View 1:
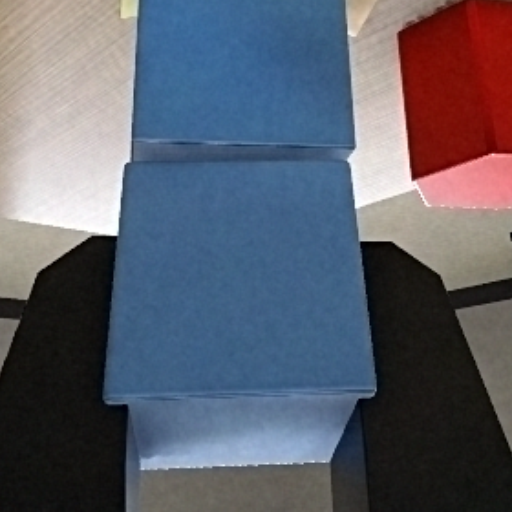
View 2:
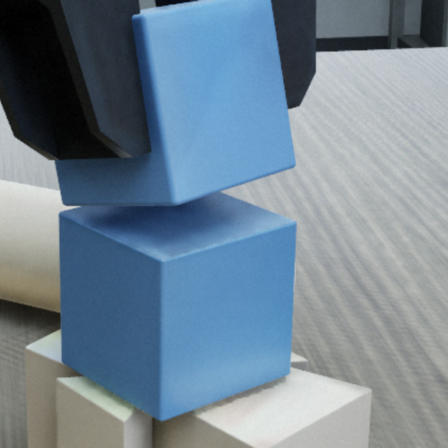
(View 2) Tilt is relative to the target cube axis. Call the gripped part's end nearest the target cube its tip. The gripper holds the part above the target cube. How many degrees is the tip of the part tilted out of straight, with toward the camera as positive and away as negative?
+10°

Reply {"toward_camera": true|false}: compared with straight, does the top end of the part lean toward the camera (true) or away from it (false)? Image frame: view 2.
{"toward_camera": false}

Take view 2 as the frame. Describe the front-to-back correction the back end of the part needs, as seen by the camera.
Leaning toward the camera

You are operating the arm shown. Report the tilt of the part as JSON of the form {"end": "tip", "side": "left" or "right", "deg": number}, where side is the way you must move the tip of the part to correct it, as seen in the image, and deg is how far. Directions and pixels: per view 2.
{"end": "tip", "side": "left", "deg": 9}

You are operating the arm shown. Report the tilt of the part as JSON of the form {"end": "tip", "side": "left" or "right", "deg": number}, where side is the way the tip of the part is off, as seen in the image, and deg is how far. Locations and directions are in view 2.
{"end": "tip", "side": "right", "deg": 9}
